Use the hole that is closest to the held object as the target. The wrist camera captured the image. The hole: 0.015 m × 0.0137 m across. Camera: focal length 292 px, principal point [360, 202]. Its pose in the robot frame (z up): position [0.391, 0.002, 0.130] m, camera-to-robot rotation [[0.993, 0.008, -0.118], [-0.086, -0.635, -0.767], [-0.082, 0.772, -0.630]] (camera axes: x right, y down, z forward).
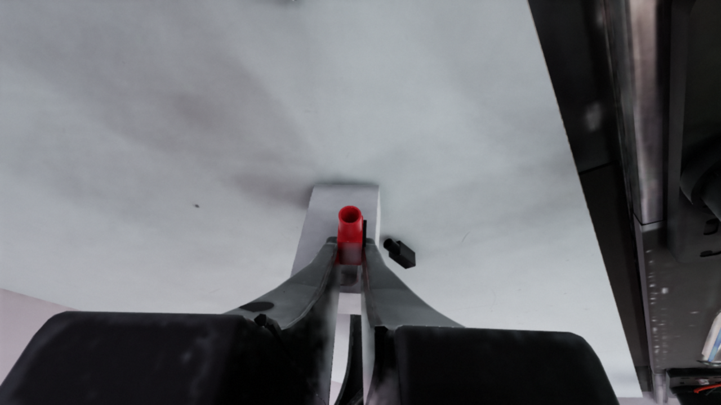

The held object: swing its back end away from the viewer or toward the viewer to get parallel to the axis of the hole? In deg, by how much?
away, 5°

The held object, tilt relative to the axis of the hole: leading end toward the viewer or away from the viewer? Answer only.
away

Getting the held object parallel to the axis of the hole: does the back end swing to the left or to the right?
left

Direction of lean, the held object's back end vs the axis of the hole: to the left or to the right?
right

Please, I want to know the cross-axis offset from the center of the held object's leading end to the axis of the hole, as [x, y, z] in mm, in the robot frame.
[-5.9, 0.0, 2.2]

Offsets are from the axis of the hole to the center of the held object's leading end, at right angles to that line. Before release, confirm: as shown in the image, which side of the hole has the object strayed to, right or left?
Right

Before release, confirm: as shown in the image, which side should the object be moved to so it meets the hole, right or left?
Left

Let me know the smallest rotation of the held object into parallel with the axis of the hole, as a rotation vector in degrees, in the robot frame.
[-3, 0, 6]

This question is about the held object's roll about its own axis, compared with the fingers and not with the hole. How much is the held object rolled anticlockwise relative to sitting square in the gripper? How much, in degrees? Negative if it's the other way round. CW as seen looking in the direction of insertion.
-1

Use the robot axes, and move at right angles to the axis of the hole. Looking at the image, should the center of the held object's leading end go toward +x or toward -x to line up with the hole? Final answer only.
-x

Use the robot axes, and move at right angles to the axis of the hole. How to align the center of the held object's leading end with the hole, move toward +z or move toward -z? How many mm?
+z, 2 mm

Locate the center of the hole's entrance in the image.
[344, 270]

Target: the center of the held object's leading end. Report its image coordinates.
[353, 252]

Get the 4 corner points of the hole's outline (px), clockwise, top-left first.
[333, 257], [358, 258], [356, 284], [329, 283]

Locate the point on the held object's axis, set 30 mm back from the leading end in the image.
[352, 219]

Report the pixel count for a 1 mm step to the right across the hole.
1.9

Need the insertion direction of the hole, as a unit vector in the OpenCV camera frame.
[0.09, 0.64, 0.77]

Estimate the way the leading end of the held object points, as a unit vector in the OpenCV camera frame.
[-0.01, 0.58, 0.81]

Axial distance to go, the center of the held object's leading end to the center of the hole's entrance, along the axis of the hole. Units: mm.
15 mm

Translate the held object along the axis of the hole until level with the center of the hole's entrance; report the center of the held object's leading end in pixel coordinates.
[356, 266]

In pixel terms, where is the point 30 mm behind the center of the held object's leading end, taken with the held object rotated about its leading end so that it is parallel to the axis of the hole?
[345, 215]
